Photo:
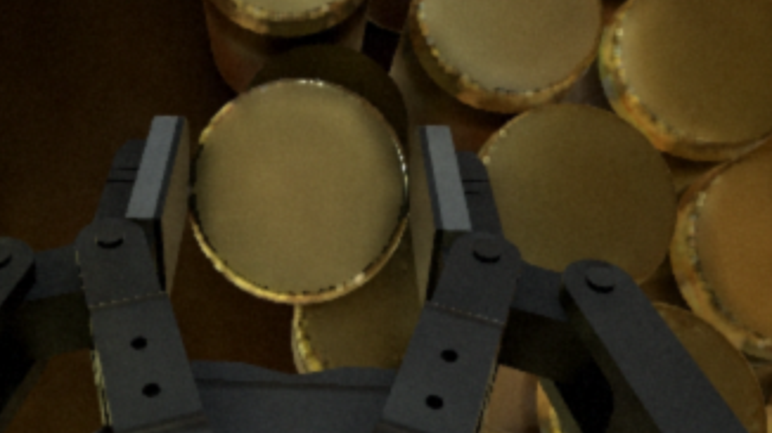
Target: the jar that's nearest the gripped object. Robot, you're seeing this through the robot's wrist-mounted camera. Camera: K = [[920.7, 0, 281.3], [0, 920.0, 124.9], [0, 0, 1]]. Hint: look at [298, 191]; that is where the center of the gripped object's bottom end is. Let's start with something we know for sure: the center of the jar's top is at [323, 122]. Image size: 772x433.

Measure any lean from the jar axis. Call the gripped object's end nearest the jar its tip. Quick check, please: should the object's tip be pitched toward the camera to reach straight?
Yes
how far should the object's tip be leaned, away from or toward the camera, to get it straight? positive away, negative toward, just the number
-9°
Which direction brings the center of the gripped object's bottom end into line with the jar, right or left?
Right
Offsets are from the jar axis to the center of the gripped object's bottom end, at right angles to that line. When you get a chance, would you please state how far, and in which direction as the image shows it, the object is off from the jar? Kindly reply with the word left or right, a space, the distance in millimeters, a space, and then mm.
left 4 mm
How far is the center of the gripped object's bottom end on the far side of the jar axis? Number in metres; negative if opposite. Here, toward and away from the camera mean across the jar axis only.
-0.022
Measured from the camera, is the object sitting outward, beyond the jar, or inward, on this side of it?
Inward
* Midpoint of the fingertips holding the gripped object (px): [299, 166]
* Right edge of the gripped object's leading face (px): [409, 203]
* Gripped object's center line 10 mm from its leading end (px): [298, 187]
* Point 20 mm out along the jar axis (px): [326, 94]
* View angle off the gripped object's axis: 5°
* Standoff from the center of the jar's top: 0.014 m
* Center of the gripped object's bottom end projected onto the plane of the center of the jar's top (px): [297, 205]
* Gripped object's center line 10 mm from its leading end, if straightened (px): [299, 180]
